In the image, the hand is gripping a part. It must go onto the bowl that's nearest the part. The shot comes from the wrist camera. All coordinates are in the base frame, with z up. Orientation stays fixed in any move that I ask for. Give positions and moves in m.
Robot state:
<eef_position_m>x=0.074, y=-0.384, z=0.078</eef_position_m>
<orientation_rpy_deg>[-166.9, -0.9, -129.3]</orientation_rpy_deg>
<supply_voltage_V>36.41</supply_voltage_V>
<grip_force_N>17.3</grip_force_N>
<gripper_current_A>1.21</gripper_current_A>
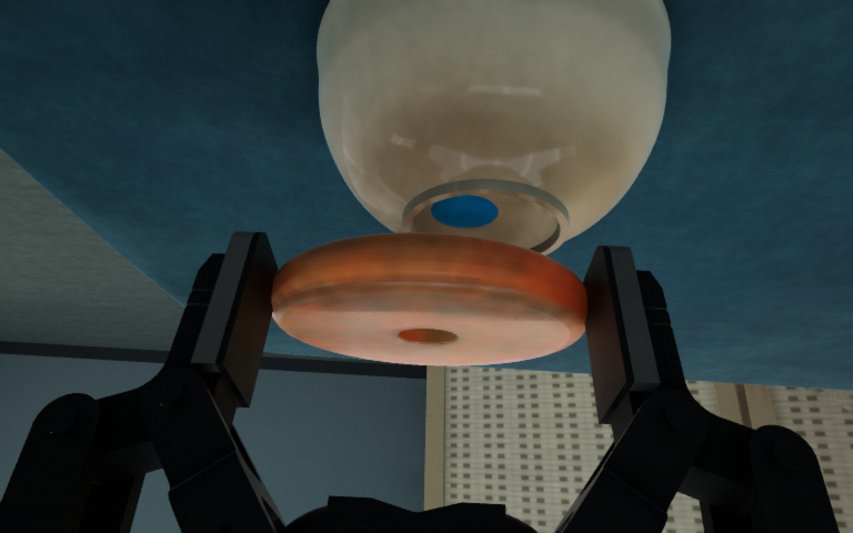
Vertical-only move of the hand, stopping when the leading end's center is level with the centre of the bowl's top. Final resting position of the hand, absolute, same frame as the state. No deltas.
x=0.074, y=-0.384, z=0.058
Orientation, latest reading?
[-166.9, -0.9, -129.3]
